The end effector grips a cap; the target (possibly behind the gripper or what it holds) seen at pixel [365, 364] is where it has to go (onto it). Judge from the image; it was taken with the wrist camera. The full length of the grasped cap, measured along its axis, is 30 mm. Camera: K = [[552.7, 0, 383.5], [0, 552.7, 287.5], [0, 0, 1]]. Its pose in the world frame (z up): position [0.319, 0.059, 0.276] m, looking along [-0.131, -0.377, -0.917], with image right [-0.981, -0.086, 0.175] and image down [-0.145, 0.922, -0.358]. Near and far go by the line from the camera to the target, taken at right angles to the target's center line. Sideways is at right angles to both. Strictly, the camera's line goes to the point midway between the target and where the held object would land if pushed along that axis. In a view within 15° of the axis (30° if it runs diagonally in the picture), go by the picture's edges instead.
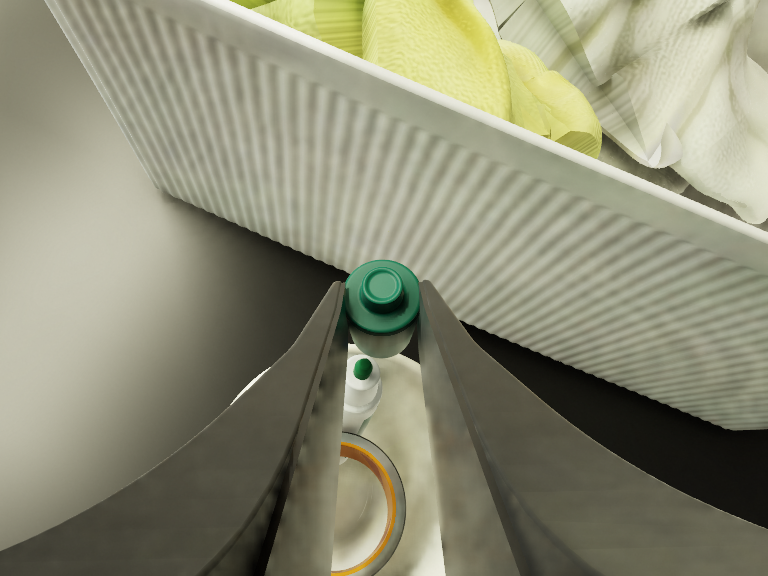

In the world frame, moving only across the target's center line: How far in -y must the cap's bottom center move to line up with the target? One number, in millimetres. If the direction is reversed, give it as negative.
-8.4
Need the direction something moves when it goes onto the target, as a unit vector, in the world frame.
[0.00, 0.00, -1.00]
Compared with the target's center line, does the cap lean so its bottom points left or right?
Right
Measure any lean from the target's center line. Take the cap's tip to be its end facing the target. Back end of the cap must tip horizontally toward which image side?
Right
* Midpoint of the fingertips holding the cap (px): [379, 290]
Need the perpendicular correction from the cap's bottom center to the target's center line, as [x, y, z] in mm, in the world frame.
[2.7, 8.4, 0.0]
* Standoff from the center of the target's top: 7.1 mm
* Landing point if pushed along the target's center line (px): [377, 336]
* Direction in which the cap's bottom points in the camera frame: [0.00, 0.42, 0.91]
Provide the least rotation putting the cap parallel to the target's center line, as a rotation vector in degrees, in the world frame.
[-3, -11, 0]
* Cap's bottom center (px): [381, 329]
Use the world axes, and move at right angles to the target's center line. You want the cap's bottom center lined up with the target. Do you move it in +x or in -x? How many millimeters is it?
+x, 2.7 mm
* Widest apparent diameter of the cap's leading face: 62 px
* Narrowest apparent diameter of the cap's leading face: 58 px
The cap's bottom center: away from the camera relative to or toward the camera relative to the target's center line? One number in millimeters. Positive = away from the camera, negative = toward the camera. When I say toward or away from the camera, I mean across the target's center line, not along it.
8.8
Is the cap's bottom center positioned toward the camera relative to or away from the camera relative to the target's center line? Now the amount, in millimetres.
Away, 8.8 mm
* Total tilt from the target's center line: 10.9°
